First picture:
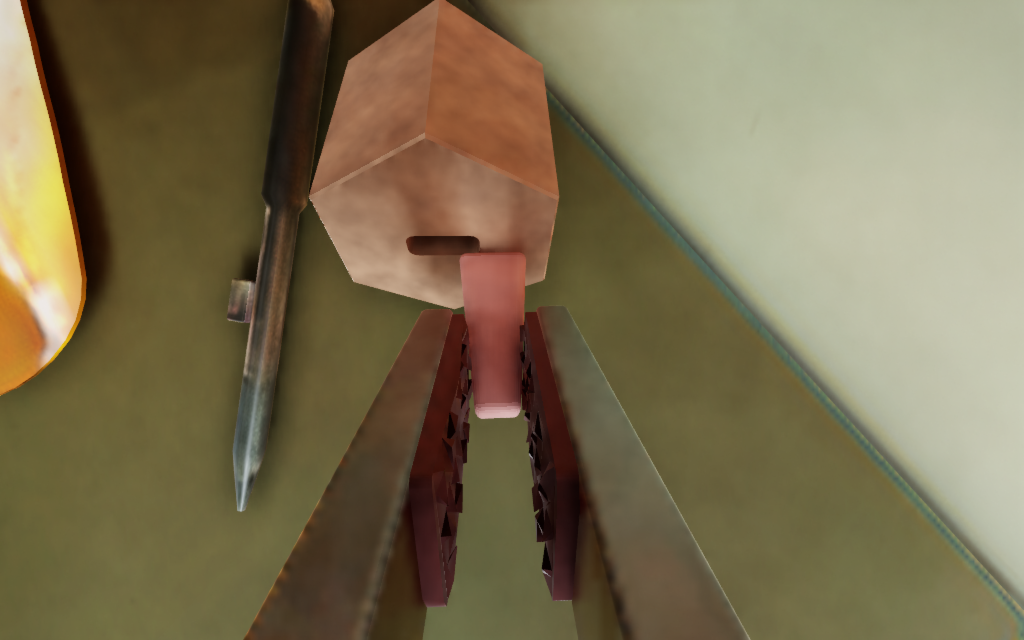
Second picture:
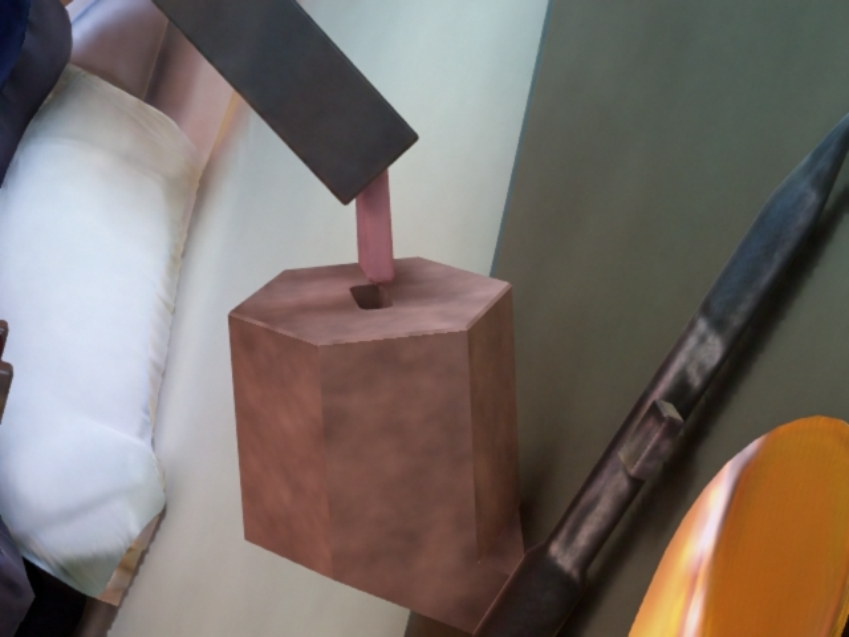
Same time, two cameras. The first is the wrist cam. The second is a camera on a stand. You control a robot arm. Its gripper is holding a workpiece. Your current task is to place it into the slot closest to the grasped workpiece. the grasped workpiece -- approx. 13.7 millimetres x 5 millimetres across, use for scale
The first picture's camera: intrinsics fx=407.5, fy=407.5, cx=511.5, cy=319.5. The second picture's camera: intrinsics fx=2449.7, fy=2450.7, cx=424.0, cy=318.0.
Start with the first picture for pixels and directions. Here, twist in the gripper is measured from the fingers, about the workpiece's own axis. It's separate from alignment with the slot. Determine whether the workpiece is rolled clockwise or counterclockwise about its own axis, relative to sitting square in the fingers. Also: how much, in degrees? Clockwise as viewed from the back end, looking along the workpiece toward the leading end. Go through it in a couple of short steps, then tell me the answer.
Across its leading end, its midline runs from (459, 257) to (524, 256)
Square in the fingers, that would run from (460, 258) to (525, 255)
So it's rolled about 1° clockwise
So: Clockwise, 1°
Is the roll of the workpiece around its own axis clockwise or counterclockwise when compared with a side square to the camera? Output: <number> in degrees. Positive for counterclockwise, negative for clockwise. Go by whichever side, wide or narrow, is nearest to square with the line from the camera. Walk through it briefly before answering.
Across its leading end, its midline runs from (459, 257) to (524, 256)
Square to the camera, that would run from (459, 258) to (525, 256)
So it's rolled about 1° clockwise
So: -1
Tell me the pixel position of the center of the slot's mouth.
(443, 245)
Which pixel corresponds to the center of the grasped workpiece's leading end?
(492, 257)
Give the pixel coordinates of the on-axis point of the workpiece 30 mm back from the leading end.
(497, 393)
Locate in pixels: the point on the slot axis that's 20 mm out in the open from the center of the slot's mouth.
(438, 332)
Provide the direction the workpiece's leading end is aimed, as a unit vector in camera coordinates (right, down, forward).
[-0.05, -0.87, 0.49]
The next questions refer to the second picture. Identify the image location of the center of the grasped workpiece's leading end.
(376, 275)
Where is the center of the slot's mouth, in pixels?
(371, 296)
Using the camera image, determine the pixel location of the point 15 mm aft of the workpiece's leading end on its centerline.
(372, 195)
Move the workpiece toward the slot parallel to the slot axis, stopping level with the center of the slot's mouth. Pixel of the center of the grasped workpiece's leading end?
(376, 279)
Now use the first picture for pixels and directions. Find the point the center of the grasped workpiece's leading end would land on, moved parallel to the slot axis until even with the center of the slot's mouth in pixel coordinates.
(492, 254)
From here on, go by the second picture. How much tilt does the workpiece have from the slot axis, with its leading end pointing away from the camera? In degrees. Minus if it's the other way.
-1
